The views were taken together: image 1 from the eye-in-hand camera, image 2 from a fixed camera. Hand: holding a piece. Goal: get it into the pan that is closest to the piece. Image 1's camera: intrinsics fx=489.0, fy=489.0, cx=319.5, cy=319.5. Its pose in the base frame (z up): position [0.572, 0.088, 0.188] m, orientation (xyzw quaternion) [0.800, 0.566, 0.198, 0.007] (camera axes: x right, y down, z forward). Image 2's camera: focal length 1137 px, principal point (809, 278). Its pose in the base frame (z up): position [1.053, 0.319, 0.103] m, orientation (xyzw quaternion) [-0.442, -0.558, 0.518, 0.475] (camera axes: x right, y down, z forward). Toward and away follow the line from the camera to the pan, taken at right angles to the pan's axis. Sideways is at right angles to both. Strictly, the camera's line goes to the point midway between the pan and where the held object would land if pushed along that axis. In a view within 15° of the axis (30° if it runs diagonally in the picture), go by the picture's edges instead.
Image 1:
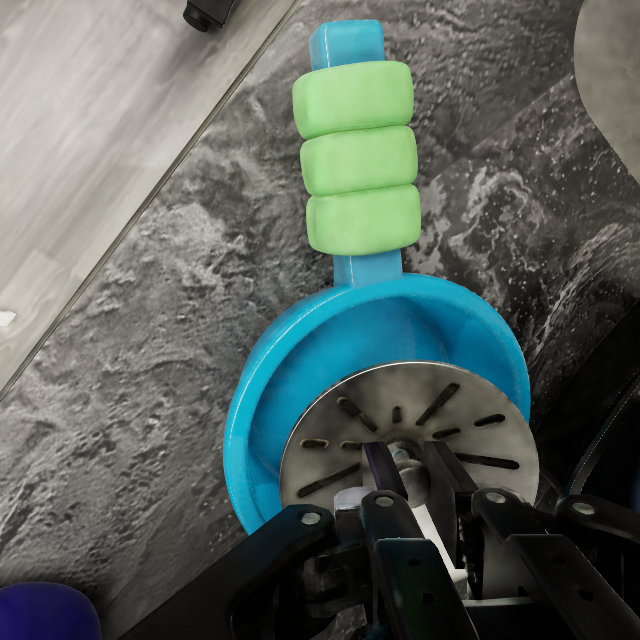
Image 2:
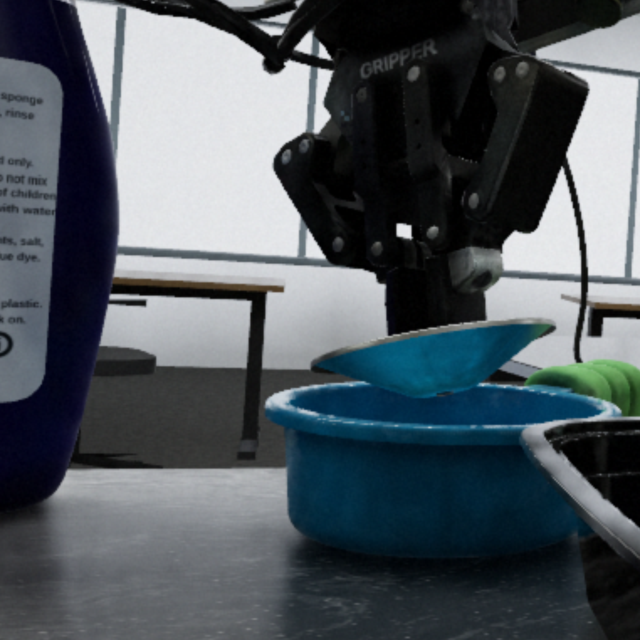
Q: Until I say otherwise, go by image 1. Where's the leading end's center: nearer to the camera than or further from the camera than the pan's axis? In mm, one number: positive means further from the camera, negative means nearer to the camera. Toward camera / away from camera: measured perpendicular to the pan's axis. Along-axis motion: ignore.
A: 4
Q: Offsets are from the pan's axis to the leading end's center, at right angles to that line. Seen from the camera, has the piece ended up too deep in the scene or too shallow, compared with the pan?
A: Too deep
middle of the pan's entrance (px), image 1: (394, 440)
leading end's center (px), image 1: (399, 454)
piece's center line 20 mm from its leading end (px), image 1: (409, 487)
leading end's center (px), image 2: (445, 394)
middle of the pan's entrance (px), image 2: (452, 401)
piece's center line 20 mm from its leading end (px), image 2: (436, 339)
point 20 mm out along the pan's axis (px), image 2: (455, 345)
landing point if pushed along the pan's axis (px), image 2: (444, 402)
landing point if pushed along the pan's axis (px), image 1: (395, 451)
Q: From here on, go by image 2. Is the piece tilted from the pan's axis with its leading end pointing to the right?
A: yes
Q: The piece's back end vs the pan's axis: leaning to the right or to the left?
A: left
